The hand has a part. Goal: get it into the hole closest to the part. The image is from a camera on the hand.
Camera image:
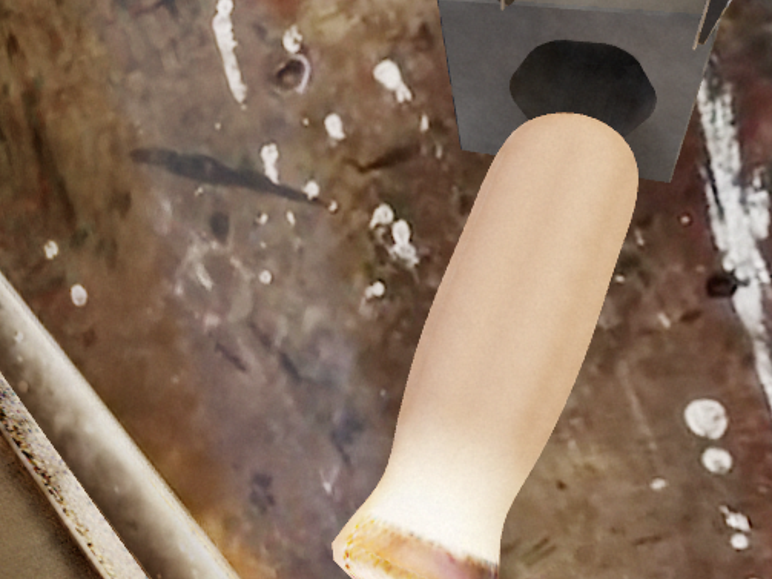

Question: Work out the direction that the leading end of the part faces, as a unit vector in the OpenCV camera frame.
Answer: [0.38, -0.89, 0.25]
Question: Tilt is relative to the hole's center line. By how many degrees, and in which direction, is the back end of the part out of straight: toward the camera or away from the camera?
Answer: 2°, away from the camera
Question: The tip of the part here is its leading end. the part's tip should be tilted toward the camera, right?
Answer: no
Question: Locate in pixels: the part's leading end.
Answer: (576, 141)
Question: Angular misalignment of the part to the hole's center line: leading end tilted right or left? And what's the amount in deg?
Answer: 2 degrees right
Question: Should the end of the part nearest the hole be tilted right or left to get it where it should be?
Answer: left
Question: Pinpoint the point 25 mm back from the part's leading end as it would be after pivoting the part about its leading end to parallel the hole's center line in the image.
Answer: (545, 236)
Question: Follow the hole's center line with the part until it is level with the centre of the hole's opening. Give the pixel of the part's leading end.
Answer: (592, 93)
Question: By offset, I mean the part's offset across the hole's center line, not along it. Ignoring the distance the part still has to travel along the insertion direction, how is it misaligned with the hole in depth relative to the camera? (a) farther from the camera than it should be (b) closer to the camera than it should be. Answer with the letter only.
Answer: b
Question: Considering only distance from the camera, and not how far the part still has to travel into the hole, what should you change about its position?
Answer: Move it farther from the camera
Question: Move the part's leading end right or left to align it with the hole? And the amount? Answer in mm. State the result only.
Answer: 2.5 mm left
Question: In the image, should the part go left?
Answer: Yes
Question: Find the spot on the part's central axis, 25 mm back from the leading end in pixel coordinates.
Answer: (541, 237)
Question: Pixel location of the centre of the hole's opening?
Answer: (579, 95)
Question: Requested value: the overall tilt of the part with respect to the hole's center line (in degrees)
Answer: 3
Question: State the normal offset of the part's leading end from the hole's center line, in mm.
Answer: 3.0
